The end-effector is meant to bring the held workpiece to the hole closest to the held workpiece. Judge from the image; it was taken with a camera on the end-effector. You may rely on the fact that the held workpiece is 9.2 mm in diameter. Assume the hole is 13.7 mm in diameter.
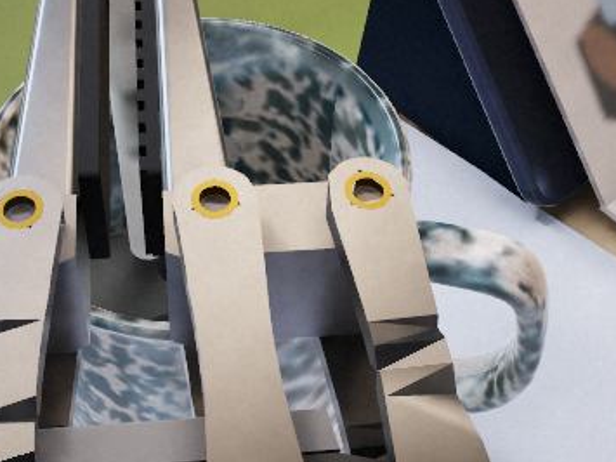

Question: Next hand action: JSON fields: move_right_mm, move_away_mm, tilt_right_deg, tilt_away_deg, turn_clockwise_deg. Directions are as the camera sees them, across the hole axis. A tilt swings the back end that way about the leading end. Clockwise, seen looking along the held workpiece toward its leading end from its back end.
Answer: {"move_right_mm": 8.3, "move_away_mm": -4.4, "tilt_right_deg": 0, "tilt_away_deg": 4, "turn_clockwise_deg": 0}
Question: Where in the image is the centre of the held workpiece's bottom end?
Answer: x=149, y=248
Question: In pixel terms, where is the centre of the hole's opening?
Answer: x=184, y=264
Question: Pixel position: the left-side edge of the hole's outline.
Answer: x=156, y=267
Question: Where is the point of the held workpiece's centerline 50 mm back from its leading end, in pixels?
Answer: x=133, y=112
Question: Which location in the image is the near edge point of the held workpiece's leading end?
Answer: x=150, y=262
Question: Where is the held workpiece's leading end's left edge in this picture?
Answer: x=132, y=250
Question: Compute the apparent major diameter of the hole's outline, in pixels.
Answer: 55 px
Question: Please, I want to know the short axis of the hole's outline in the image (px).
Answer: 43 px
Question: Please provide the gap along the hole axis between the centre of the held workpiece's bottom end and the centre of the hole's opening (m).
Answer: 0.0020 m
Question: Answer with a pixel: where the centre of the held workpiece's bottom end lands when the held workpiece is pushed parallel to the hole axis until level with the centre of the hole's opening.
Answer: x=149, y=253
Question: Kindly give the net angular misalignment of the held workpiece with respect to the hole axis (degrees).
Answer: 4°
